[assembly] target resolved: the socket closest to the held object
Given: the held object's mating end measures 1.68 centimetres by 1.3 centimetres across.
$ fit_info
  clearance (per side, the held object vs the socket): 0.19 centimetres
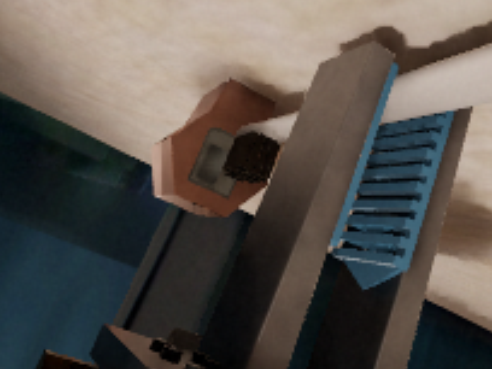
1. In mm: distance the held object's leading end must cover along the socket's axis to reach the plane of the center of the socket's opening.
Hard to tell at this size: probably 1 to 24 mm. A closer look would help.
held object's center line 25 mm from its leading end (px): [271, 149]
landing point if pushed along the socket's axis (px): [224, 160]
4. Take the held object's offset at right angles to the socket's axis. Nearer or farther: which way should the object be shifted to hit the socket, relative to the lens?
Nearer
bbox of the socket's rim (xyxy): [189, 127, 250, 196]
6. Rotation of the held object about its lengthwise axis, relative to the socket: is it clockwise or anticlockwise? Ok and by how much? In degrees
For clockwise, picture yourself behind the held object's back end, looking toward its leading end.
2 degrees anticlockwise
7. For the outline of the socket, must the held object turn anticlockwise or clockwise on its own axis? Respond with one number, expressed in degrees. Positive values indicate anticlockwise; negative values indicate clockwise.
-2
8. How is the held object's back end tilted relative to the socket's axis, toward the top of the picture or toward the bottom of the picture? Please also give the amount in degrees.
1 degree up
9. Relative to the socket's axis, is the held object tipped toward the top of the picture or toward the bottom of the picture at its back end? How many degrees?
1 degree up
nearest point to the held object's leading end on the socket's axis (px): [235, 158]
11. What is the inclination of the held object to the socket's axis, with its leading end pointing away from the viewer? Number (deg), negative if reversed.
-7
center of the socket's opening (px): [220, 161]
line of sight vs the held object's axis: 24 degrees
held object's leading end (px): [239, 157]
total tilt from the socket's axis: 7 degrees
